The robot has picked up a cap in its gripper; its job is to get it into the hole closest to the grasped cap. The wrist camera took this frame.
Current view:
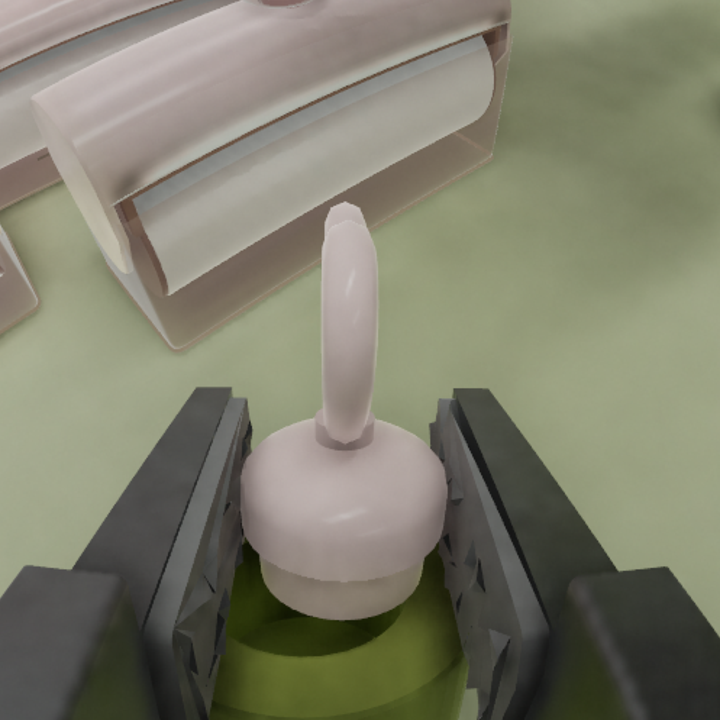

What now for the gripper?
Swing the cap's rear end 4° away from the viewer, pivoting on its leading end. Move the cap 4.2 mm to the left and 2.6 mm toward the viewer. Then slide it straight in.
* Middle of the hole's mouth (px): [305, 585]
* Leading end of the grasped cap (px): [341, 563]
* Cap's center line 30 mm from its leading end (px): [346, 310]
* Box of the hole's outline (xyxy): [203, 531, 406, 657]
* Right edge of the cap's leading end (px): [421, 562]
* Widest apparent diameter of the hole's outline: 204 px
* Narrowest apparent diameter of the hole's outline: 125 px
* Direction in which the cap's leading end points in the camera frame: [0.01, 0.92, 0.39]
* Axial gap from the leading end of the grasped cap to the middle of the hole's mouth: 1.2 mm
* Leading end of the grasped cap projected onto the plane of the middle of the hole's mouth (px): [341, 572]
